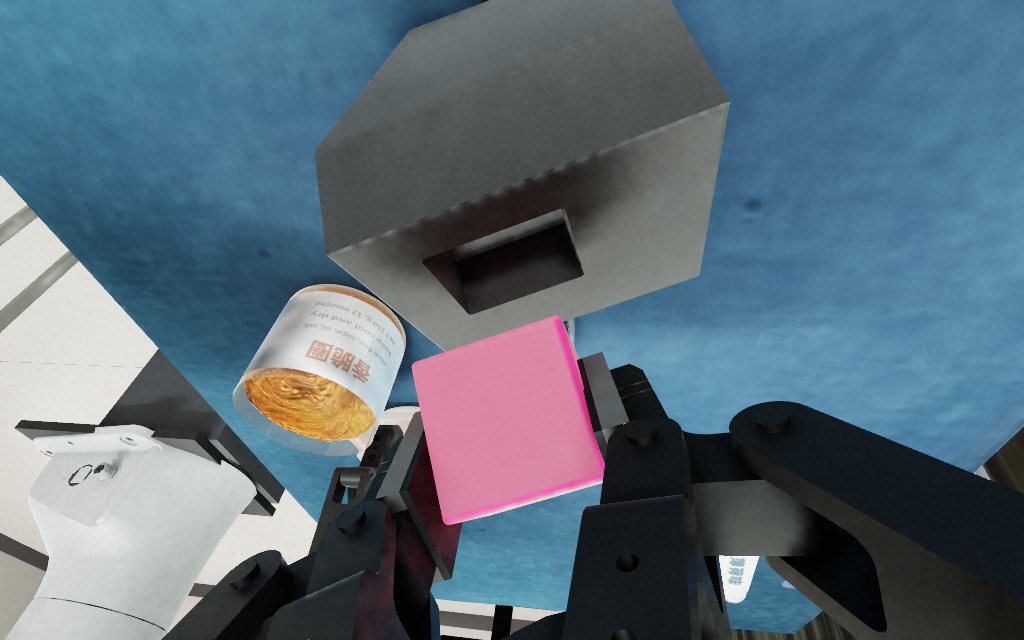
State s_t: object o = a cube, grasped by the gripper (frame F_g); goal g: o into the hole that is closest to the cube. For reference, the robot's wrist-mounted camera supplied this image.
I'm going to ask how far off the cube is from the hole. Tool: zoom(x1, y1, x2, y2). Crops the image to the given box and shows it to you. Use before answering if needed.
zoom(200, 0, 670, 470)
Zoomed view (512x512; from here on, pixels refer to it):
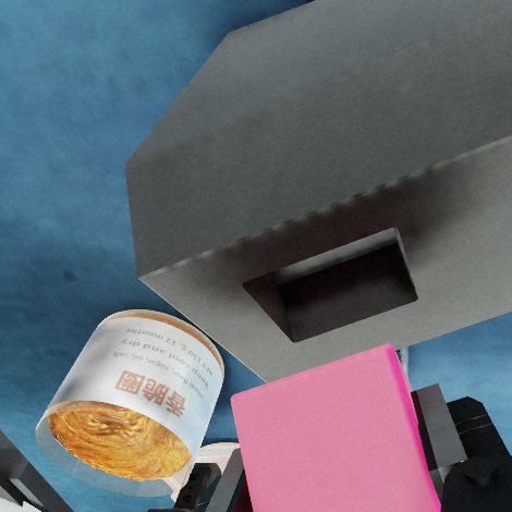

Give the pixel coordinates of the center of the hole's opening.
(338, 292)

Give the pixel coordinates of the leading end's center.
(328, 388)

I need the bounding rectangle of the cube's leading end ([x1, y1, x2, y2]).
[227, 340, 409, 423]

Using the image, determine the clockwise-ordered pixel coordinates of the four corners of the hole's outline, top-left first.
(239, 283), (397, 225), (418, 300), (293, 343)

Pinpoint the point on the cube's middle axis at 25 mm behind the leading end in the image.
(357, 493)

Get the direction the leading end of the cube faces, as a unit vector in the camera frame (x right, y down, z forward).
[-0.26, -0.90, 0.34]

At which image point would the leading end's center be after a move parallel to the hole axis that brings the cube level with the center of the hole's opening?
(302, 285)

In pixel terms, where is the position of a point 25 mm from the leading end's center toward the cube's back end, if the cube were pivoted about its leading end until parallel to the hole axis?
(355, 492)

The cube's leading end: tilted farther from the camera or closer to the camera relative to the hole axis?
Closer

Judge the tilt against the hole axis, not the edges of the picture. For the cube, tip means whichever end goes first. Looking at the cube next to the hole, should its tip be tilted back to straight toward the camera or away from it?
Its tip should be tilted back away from the camera.

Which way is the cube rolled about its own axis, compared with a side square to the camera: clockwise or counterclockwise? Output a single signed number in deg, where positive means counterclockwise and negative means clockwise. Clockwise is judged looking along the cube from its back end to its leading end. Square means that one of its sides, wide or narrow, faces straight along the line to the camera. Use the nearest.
9.7

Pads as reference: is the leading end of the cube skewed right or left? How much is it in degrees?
Right, 0.1 degrees

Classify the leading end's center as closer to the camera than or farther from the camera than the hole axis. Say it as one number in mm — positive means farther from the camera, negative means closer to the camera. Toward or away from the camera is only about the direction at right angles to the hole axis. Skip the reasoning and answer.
-8

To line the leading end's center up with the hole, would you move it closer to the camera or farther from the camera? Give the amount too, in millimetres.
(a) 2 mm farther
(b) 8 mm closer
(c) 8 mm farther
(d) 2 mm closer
c
